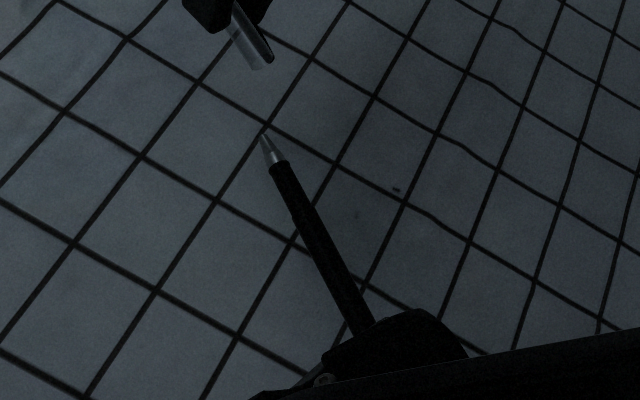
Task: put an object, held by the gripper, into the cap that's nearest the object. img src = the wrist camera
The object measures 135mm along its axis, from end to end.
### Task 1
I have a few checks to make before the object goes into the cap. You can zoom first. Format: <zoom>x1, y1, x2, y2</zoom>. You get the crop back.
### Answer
<zoom>80, 0, 310, 230</zoom>
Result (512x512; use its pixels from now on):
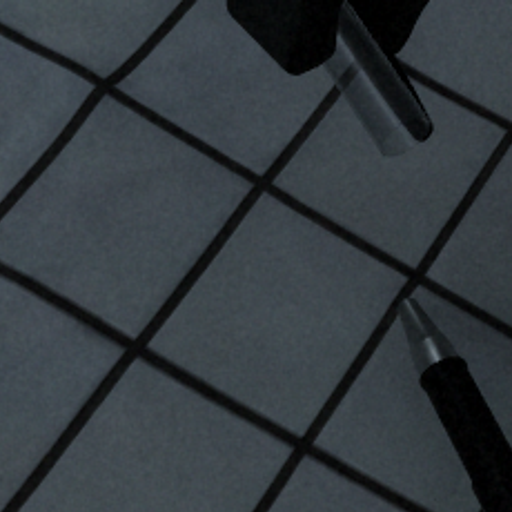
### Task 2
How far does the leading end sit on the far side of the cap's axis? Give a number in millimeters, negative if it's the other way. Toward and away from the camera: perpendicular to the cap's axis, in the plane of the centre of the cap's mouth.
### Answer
10.8
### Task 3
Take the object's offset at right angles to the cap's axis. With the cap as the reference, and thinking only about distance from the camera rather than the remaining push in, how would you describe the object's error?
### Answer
Further from the camera than the target
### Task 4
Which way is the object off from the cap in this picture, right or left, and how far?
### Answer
Left, 15.6 mm
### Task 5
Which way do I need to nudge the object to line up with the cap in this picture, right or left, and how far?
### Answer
Right, 15.6 mm
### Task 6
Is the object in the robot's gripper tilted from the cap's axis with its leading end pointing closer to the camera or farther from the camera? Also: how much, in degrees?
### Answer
Farther, 13.4°
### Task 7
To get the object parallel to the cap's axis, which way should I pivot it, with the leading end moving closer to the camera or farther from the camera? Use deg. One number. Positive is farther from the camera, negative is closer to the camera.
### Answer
-13.4
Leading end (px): [406, 303]
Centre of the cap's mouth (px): [405, 137]
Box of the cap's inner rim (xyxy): [382, 118, 428, 155]
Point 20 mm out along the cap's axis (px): [469, 231]
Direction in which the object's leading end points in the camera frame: [-0.44, -0.80, 0.40]
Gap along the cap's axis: 20.5 mm
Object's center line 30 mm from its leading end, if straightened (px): [498, 445]
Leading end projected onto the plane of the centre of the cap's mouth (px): [345, 211]
